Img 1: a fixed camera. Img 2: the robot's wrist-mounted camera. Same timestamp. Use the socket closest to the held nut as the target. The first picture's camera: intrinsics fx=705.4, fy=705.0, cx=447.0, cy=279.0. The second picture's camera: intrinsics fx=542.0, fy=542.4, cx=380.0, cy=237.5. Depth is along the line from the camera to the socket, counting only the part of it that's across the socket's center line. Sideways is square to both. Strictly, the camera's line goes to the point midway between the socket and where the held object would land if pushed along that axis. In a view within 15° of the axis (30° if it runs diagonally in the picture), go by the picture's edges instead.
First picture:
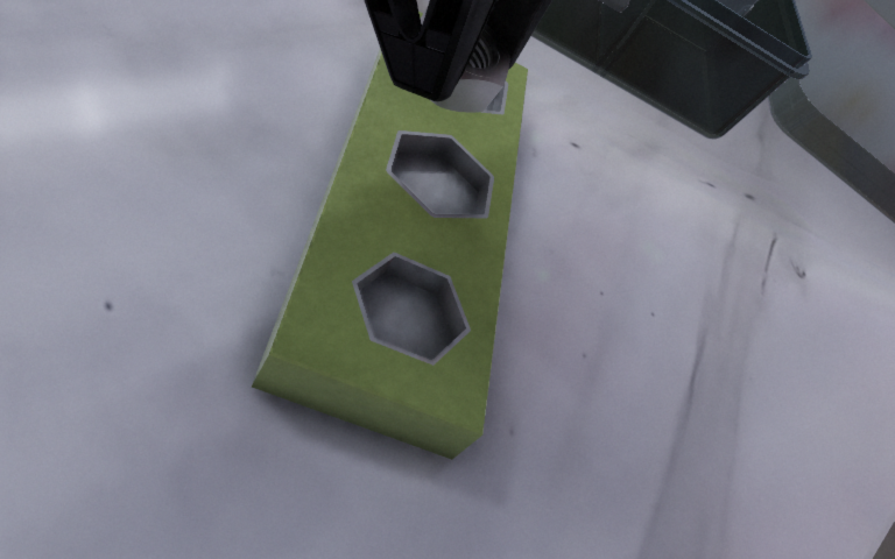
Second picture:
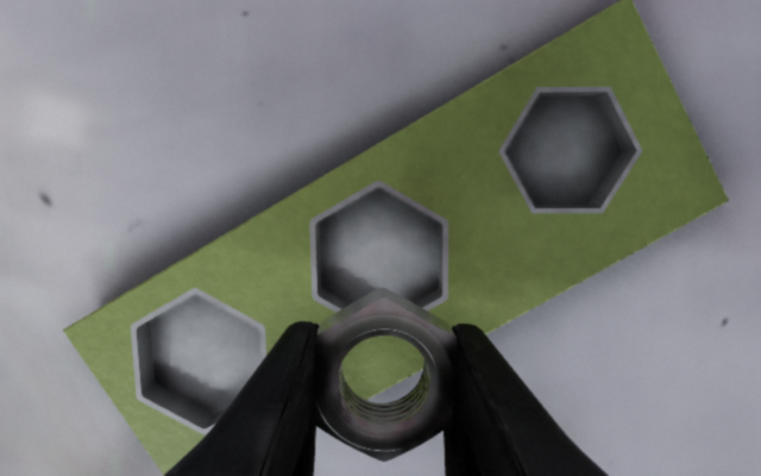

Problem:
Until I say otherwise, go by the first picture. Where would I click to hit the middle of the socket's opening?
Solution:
[442, 173]

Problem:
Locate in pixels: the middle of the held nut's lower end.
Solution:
[444, 76]

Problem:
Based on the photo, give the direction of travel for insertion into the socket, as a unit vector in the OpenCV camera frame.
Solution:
[-0.43, 0.54, 0.72]

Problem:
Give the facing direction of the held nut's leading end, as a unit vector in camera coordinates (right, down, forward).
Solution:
[-0.48, 0.47, 0.74]

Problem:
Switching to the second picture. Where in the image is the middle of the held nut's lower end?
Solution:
[382, 360]

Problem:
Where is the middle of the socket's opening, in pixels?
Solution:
[379, 260]

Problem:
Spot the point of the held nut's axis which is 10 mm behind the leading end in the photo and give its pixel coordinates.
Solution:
[383, 378]

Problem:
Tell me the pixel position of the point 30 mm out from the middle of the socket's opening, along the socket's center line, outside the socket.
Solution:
[378, 295]

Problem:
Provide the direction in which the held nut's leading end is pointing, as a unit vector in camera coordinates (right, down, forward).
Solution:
[-0.01, -0.07, 1.00]

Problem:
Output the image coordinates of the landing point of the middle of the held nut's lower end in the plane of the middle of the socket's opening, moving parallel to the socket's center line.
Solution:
[382, 319]

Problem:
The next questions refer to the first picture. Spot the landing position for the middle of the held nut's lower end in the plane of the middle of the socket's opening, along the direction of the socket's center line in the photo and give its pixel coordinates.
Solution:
[407, 140]

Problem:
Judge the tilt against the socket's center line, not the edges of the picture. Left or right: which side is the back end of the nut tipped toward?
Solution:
Right

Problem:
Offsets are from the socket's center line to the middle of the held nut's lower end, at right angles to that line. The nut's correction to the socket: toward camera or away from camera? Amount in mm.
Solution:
Toward camera, 4 mm.

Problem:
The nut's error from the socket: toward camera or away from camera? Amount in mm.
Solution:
Away from camera, 4 mm.

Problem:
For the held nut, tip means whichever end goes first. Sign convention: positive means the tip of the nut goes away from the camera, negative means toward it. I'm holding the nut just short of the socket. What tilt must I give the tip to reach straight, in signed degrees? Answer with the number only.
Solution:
-2

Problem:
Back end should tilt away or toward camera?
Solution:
away

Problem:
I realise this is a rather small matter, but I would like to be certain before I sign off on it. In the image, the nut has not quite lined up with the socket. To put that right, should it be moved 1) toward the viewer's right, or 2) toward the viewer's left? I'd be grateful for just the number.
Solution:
1

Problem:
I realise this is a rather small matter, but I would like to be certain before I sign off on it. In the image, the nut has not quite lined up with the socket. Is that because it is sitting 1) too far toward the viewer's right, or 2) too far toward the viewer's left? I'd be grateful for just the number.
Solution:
2

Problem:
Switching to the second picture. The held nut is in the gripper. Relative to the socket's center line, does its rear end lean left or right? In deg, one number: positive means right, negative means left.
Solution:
+1

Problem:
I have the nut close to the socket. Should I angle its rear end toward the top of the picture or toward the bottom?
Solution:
Bottom

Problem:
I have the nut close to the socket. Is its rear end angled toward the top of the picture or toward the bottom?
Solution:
Top
